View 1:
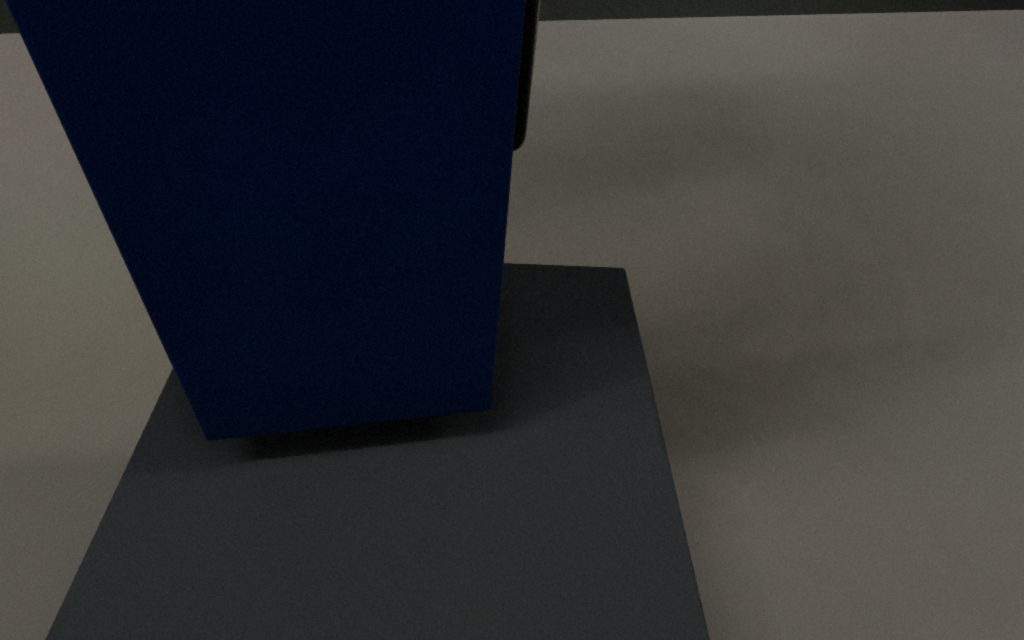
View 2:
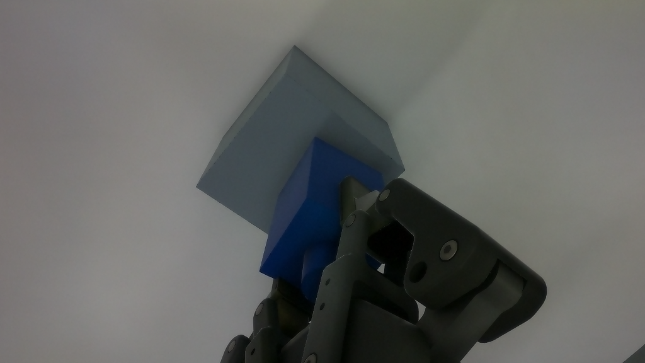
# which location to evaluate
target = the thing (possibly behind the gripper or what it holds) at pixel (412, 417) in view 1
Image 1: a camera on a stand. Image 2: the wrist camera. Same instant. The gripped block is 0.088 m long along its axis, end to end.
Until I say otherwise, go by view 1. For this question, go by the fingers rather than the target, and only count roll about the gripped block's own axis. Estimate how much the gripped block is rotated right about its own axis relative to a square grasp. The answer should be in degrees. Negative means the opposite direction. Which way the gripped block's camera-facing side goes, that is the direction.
9
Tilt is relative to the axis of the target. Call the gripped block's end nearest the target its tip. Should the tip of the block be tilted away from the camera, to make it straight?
No
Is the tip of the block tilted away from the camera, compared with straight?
Yes
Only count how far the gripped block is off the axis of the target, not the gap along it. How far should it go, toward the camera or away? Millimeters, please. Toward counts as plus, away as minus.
+15.3 mm
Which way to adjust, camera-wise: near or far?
Near.
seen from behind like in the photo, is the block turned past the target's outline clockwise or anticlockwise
anticlockwise
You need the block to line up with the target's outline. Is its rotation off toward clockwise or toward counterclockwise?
It's off toward counterclockwise.
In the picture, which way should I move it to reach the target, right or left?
right
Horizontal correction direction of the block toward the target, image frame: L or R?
R
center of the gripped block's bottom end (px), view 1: (351, 325)
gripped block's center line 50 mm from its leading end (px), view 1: (311, 54)
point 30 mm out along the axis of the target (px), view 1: (404, 290)
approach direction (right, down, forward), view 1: [-0.07, 0.72, 0.69]
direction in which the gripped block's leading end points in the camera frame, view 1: [-0.07, 0.70, 0.71]
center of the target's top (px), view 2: (299, 178)
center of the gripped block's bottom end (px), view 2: (329, 185)
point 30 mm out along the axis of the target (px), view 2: (296, 204)
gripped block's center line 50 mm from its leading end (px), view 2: (327, 233)
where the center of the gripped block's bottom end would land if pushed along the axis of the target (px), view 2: (329, 177)
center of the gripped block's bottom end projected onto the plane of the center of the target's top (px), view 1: (356, 360)
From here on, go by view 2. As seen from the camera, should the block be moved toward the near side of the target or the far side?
far
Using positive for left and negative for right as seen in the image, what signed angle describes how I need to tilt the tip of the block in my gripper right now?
2°
